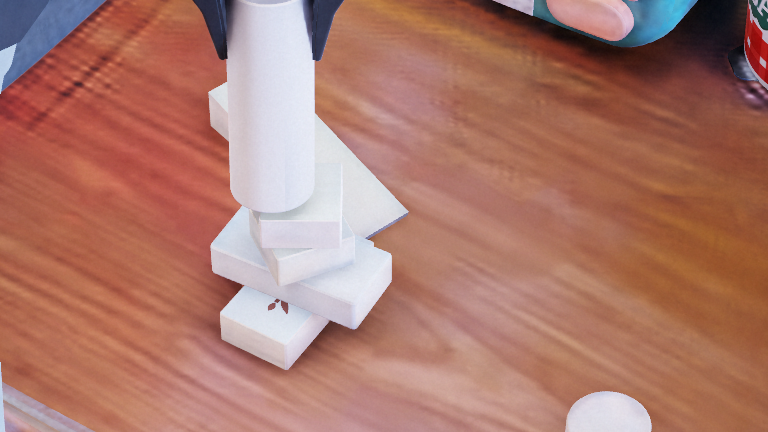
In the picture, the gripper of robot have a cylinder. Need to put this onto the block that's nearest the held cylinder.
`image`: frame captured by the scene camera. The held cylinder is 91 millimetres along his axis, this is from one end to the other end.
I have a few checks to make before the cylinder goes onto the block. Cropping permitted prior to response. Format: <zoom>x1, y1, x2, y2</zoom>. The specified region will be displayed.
<zoom>90, 0, 460, 370</zoom>
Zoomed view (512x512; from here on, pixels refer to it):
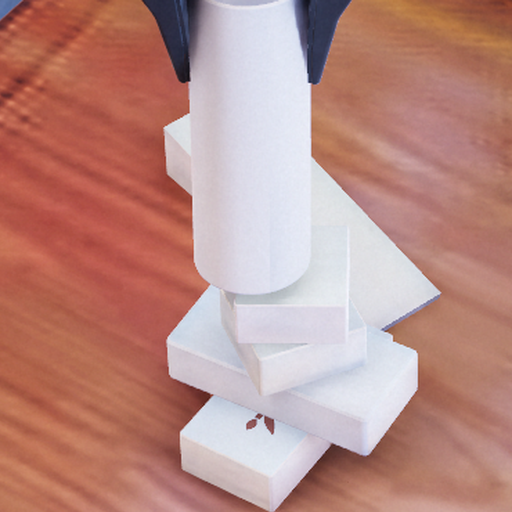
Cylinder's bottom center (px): (252, 258)
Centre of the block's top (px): (292, 264)
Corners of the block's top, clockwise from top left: (238, 224), (349, 224), (347, 305), (233, 305)
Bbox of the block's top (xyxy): [233, 224, 349, 305]
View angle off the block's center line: 45°
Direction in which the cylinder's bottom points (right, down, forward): [0.00, 0.76, 0.65]
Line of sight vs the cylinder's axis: 50°
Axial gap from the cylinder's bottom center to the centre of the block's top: 2.9 mm
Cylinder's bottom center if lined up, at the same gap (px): (291, 256)
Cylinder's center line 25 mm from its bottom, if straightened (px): (249, 189)
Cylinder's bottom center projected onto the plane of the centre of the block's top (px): (252, 266)

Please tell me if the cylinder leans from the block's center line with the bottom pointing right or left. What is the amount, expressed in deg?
0°

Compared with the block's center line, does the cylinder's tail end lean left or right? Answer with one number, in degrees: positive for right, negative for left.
0

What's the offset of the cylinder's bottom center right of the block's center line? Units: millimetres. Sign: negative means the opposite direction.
-10.2

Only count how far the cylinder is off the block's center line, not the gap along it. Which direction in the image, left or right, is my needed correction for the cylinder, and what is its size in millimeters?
Right, 10.2 mm

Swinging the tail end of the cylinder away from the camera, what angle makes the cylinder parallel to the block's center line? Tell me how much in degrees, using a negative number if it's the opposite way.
-5

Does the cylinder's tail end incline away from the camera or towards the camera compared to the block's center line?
Away
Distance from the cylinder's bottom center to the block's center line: 10.2 mm
